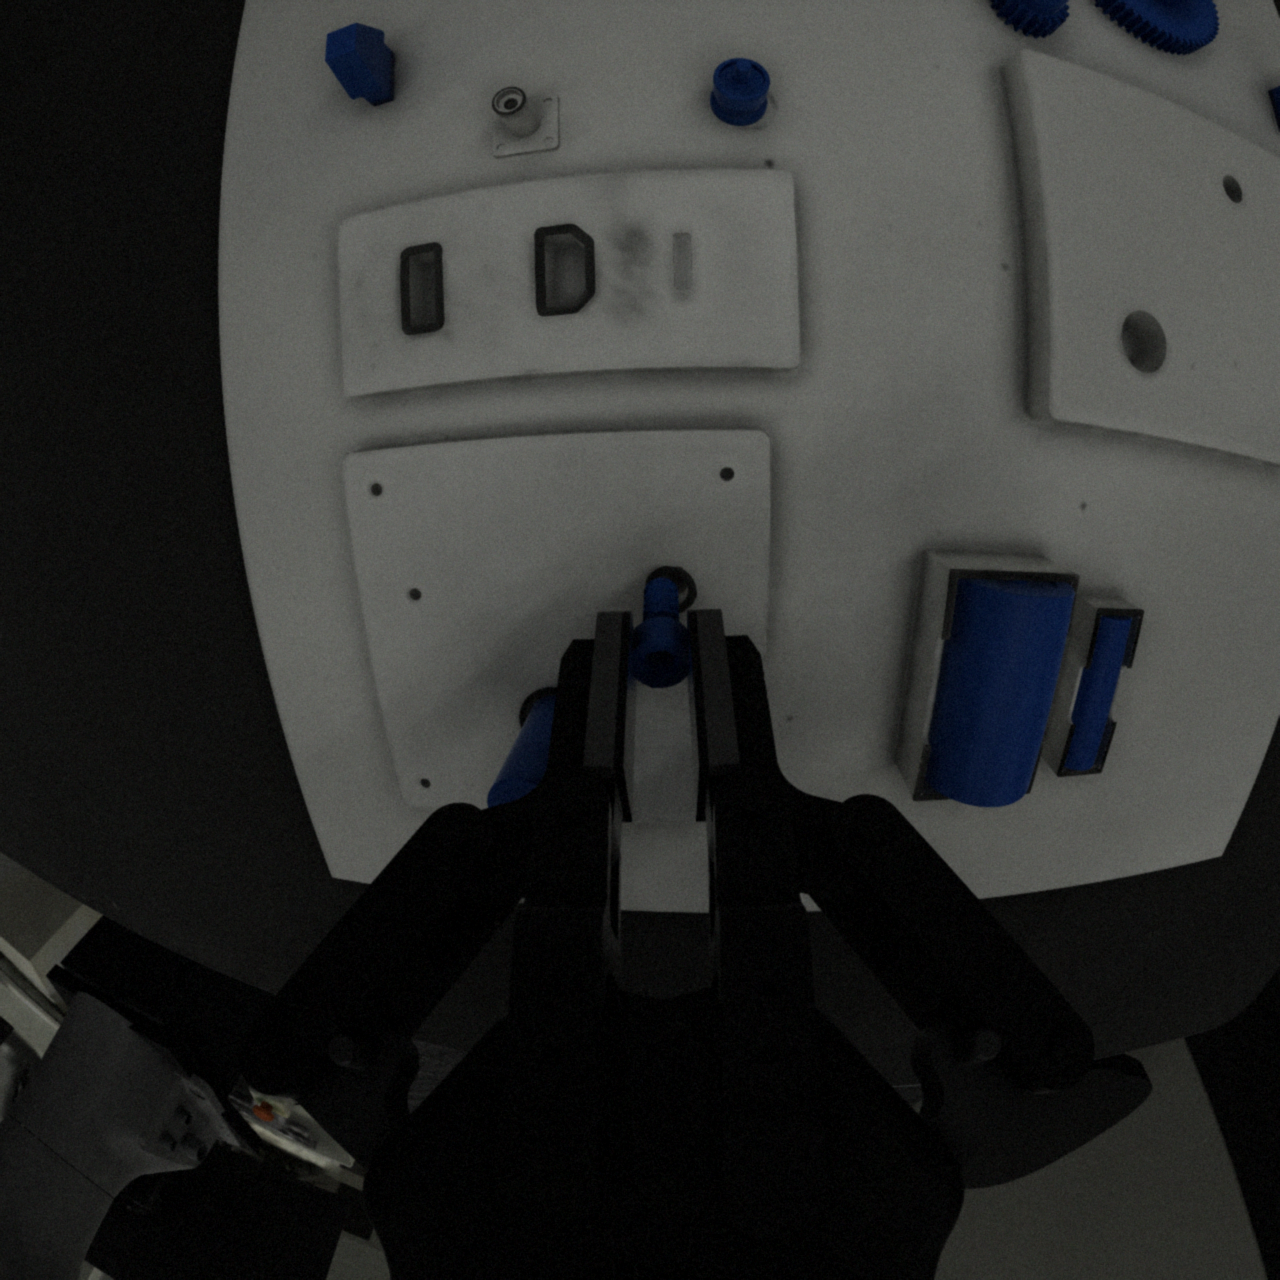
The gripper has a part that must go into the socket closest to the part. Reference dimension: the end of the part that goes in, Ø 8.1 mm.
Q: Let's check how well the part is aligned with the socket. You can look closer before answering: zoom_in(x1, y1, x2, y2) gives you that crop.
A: zoom_in(590, 500, 760, 670)
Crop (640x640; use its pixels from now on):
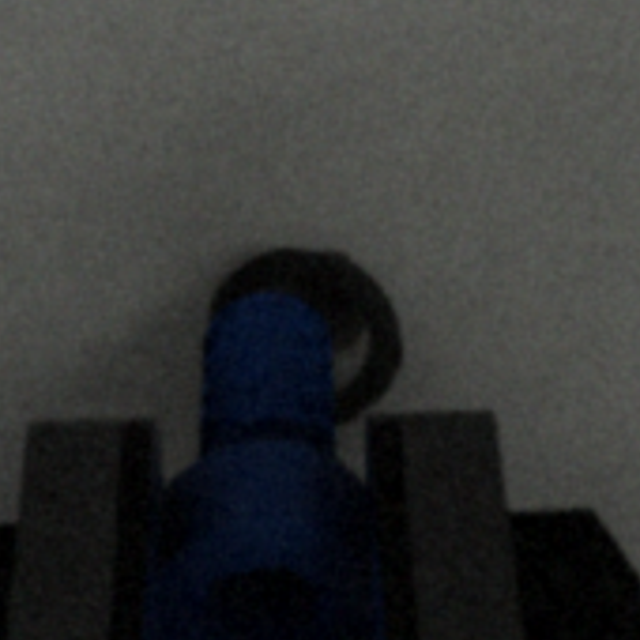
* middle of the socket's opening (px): x=302, y=340
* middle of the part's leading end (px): x=267, y=342
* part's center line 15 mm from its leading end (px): x=269, y=476
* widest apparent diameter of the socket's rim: 134 px
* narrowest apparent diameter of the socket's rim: 126 px
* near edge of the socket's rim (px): x=313, y=277
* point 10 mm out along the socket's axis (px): x=296, y=386
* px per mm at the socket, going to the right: 15.1
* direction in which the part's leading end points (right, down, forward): [0.02, -0.58, 0.82]
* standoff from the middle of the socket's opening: 8 mm
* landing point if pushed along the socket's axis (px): x=273, y=310
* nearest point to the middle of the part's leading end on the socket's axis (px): x=297, y=374
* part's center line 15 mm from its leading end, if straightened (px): x=253, y=417
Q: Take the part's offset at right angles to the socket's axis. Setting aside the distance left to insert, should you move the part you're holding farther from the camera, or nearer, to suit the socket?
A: Farther
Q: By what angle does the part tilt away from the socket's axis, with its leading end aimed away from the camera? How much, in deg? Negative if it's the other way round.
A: -14
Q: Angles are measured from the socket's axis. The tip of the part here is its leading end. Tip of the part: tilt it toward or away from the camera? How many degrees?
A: Away, 14°
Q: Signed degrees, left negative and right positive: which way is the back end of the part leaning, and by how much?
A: +6°
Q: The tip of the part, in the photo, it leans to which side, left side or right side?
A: left
